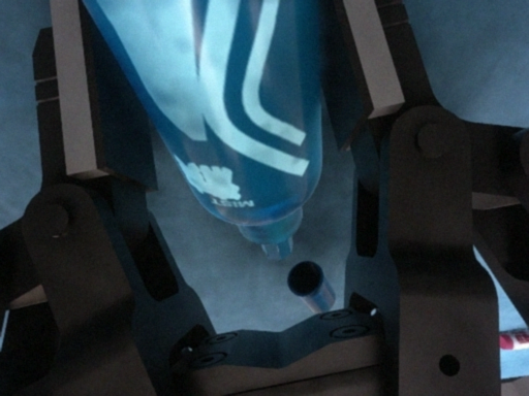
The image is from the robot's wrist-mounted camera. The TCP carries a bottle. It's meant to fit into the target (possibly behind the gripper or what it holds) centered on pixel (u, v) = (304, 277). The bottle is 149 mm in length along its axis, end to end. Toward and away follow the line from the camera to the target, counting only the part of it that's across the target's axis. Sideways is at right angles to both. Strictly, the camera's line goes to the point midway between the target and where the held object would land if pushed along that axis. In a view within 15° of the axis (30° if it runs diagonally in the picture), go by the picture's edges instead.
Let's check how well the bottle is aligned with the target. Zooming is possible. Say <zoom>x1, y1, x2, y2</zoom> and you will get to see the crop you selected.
<zoom>200, 180, 350, 330</zoom>
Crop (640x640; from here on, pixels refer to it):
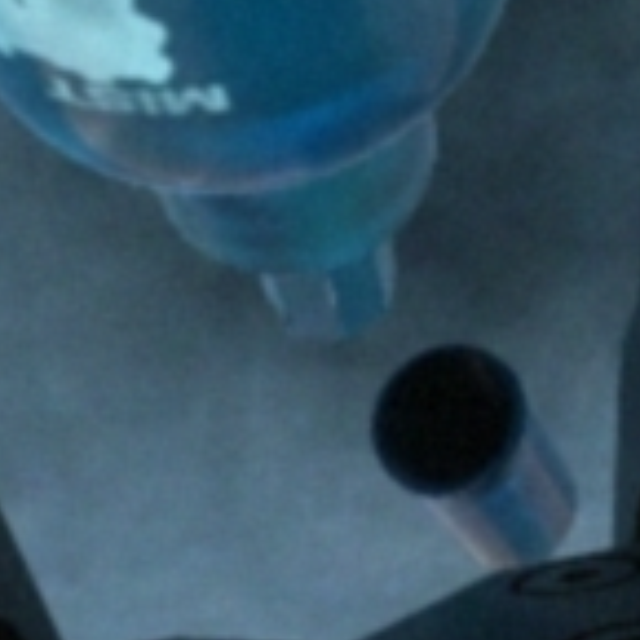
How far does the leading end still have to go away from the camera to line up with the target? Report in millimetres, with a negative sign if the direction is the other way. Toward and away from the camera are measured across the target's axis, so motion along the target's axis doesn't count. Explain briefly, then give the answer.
Leading end at (331, 282), target at (445, 415)
Gap along the axis ≈ 20.4 mm
Pushed straight in, it lands at (399, 370)
Its miss has a component of 63.1 px further from the camera
Scale that way ≈ 7.81 px/mm
Offset = 63.1 / 7.81 = 8.1 mm
Answer: -8.1
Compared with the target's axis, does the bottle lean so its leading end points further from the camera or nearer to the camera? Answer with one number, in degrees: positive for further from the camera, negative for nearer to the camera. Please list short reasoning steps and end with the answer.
Leading end at (331, 282)
30 mm back along its center line: (284, 116)
If it were straight, that would be at (203, 114)
The difference has a component of 41.9 px nearer to the camera
At about 8.02 px/mm, that's 41.9 / 8.02 = 5.2 mm
Its rear end leans asin(5.2 / 30) = 10° that way, so its leading end points further from the camera
Answer: 10
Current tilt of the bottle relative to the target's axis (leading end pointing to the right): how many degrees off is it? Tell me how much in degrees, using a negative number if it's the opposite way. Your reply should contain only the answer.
-11
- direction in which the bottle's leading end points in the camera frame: [0.17, 0.60, 0.78]
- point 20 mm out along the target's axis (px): (381, 329)
